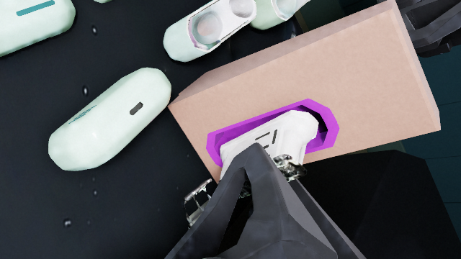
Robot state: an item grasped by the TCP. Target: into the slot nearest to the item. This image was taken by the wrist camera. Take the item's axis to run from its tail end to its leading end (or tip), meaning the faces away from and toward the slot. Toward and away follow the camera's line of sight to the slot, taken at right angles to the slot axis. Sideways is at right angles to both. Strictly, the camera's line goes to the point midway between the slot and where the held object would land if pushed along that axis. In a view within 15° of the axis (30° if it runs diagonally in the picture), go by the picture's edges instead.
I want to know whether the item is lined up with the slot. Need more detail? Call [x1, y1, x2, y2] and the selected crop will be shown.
[190, 39, 410, 259]
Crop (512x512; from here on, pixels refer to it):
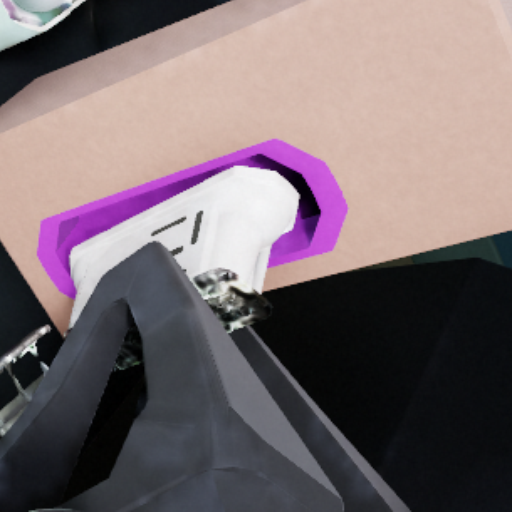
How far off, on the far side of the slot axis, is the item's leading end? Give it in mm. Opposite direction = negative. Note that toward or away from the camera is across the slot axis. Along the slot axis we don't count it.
-3.2
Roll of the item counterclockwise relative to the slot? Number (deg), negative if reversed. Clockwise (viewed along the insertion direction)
10
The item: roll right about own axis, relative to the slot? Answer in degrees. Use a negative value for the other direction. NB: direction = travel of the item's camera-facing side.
-10
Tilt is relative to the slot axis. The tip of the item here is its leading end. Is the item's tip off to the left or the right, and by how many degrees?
The left, 13°
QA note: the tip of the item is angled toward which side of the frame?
Left
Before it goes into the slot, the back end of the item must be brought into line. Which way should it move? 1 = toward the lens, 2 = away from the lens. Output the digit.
1
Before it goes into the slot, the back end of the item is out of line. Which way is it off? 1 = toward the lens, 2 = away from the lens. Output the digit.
2
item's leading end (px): (176, 233)
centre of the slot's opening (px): (177, 234)
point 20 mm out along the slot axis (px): (146, 289)
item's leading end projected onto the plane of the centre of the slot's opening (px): (182, 222)
